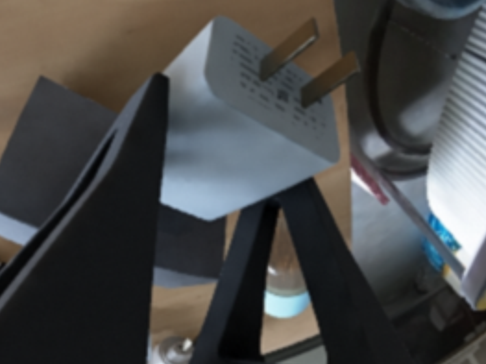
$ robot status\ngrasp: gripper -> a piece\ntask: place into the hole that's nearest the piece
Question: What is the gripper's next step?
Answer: Roll the piece 2.9° counterclockwise, as seen from its rear end. Shift the piece 2.2 mm down in the image. Then guide it straight in.
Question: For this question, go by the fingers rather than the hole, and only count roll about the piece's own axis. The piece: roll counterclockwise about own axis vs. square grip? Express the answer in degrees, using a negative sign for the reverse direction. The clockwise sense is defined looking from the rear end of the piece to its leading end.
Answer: -1.0
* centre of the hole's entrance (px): [146, 190]
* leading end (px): [169, 168]
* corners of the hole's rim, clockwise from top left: [102, 137], [198, 177], [191, 240], [83, 204]
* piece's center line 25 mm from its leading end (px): [218, 134]
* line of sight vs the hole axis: 31.9°
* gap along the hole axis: 17.5 mm
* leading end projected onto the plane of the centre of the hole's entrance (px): [144, 184]
